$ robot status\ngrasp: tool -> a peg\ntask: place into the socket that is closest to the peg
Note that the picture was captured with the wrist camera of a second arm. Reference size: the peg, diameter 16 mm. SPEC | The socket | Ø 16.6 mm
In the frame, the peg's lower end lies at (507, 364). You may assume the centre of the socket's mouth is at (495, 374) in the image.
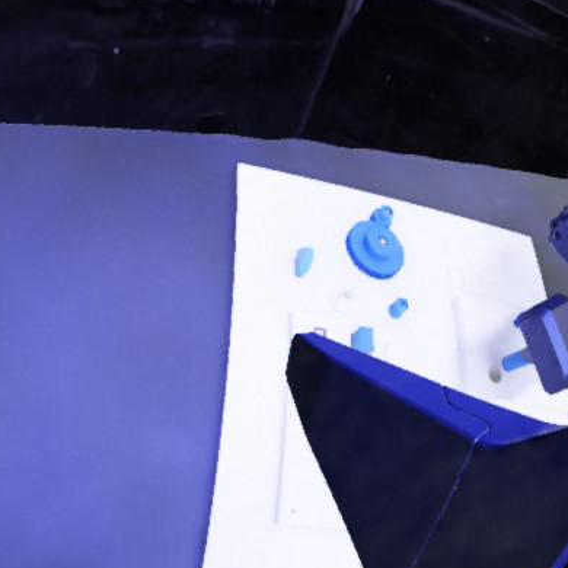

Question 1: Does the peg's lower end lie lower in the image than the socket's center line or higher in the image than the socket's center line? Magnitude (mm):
Higher, 1.8 mm
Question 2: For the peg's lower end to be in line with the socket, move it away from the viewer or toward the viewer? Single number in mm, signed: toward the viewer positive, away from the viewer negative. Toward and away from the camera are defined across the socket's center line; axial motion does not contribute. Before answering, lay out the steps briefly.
Leading end at (507, 364), socket at (495, 374)
Gap along the axis ≈ 10.5 mm
Pushed straight in, it lands at (500, 368)
Its miss has a component of 7.4 px away from the viewer
Scale that way ≈ 0.7 px/mm
Offset = 7.4 / 0.7 = 10.6 mm
=> +10.6
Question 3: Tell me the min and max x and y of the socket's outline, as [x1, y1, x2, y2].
[488, 366, 501, 382]
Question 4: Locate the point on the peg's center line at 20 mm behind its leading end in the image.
(522, 358)
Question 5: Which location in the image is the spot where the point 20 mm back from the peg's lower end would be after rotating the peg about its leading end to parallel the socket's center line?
(520, 354)
